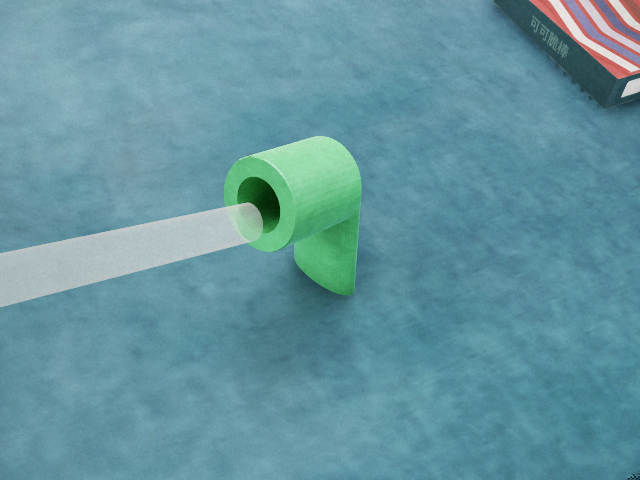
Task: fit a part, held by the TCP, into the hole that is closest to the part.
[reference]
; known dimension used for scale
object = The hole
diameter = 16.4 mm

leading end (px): (249, 222)
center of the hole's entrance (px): (258, 205)
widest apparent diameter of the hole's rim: 59 px
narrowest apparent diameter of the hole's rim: 40 px
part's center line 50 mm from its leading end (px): (85, 260)
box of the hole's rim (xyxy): [237, 176, 280, 233]
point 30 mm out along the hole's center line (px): (175, 236)
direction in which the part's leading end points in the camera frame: [0.68, -0.19, 0.71]
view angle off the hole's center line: 47°
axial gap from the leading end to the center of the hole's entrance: 3.0 mm
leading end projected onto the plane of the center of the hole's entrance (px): (256, 219)
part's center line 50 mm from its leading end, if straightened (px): (97, 281)

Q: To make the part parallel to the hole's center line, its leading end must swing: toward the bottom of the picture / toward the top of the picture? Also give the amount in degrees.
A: up, 6°

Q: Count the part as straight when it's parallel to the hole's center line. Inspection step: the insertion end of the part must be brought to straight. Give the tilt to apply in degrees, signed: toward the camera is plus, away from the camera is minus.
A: -2°

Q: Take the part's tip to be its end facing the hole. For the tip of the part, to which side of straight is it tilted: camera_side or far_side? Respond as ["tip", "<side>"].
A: ["tip", "camera_side"]

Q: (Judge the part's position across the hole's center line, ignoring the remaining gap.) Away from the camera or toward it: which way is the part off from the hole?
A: away

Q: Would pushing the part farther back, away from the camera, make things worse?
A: Yes
